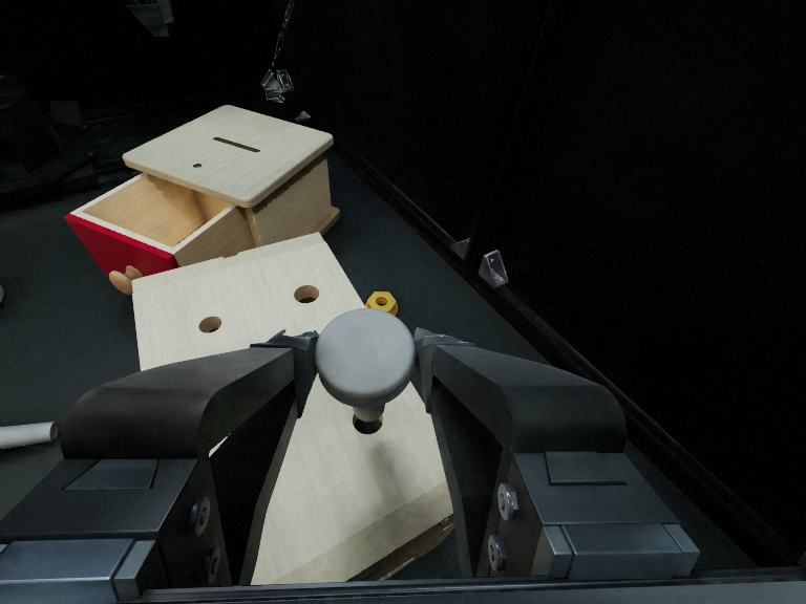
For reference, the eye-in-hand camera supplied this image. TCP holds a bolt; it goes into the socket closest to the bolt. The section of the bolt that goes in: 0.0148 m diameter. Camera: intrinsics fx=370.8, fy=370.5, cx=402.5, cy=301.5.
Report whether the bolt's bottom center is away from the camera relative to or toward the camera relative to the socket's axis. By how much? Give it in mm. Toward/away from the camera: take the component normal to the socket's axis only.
4 mm toward
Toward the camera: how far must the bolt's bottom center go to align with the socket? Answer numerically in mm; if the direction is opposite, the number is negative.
-4
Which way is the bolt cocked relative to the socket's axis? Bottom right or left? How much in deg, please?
1.5 deg right
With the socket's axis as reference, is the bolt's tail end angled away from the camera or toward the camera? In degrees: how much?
5.4 deg toward
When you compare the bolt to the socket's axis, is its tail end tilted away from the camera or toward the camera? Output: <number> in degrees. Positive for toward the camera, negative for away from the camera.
5.4
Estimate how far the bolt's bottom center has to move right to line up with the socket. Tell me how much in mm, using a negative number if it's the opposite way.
0
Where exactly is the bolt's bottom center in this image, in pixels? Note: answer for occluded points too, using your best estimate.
(368, 406)
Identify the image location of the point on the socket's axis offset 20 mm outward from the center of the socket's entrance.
(368, 401)
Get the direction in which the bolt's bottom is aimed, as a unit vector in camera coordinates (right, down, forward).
[-0.05, 0.58, 0.81]
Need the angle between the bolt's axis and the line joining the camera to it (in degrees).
20.0
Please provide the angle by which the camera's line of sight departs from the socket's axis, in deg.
23.5
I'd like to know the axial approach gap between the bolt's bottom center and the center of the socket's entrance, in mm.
24
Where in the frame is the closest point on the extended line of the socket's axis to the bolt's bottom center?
(368, 397)
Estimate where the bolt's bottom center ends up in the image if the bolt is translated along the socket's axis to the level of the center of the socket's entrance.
(368, 427)
